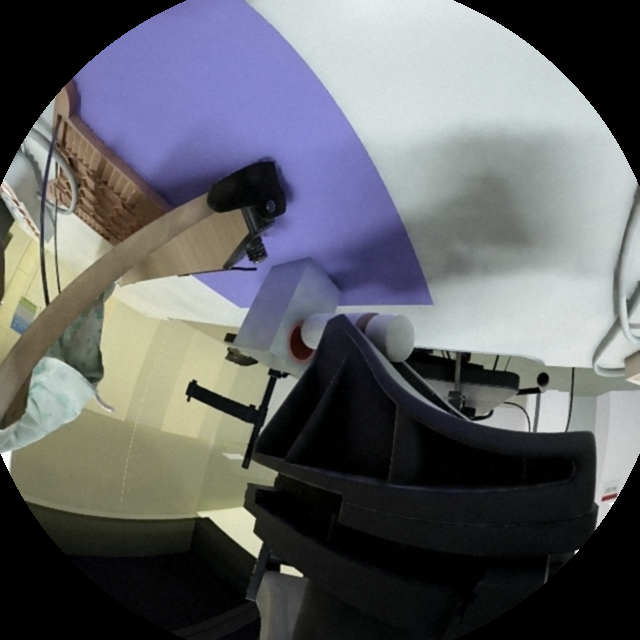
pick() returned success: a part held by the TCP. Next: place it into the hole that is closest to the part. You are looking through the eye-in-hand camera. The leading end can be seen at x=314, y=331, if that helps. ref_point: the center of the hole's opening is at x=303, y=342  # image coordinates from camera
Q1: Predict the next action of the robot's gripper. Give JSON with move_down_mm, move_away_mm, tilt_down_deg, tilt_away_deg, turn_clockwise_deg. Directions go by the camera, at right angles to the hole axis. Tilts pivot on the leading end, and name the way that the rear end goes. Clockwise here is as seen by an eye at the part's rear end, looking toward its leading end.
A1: {"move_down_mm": 7.7, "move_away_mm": -5.8, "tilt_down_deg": -2, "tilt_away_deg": 19, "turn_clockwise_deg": 0}
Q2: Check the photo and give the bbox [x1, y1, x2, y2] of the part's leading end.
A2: [299, 314, 328, 347]
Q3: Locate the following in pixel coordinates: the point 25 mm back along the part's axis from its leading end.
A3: x=334, y=333
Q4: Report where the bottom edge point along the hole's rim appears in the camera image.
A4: x=302, y=360
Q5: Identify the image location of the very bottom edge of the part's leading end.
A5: x=312, y=348
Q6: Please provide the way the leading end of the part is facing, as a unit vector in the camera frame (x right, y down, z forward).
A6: [-0.51, 0.00, 0.86]
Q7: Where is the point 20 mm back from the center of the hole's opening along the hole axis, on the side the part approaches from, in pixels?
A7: x=325, y=343
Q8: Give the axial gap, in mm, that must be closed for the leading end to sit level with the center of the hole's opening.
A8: 4.3 mm
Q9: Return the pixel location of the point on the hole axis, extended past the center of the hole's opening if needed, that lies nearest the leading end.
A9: x=307, y=342
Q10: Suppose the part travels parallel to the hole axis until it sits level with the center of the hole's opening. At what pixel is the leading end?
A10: x=309, y=331
